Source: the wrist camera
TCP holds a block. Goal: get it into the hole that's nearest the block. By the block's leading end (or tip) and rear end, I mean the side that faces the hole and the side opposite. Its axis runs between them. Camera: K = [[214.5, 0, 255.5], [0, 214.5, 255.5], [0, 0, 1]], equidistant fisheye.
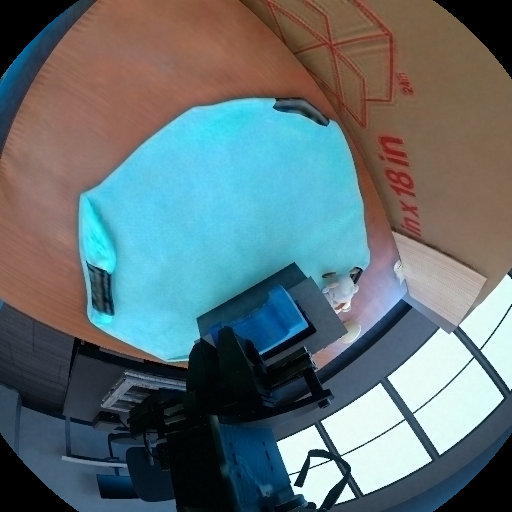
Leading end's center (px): (266, 330)
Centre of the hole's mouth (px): (273, 334)
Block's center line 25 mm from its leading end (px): (254, 326)
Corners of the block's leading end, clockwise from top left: (227, 332), (289, 294), (309, 326), (242, 364)
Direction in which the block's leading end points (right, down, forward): [0.34, 0.42, 0.84]
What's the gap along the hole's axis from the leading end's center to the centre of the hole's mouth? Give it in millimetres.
Can't tell exactly from nearly end-on: about 0 to 18 mm. A side view would help.
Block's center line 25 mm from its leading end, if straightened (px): (258, 325)
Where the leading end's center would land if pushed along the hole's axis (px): (268, 331)
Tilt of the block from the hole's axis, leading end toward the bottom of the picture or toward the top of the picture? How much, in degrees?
Up, 2°
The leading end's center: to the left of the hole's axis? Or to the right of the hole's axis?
Left
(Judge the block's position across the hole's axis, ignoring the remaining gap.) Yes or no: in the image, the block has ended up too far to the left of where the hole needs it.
Yes
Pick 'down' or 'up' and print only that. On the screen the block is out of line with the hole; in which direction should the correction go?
down
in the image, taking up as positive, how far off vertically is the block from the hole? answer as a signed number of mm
+2.4 mm
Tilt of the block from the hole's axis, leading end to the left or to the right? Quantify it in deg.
Right, 6°
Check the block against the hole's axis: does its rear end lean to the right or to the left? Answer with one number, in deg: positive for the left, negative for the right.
6
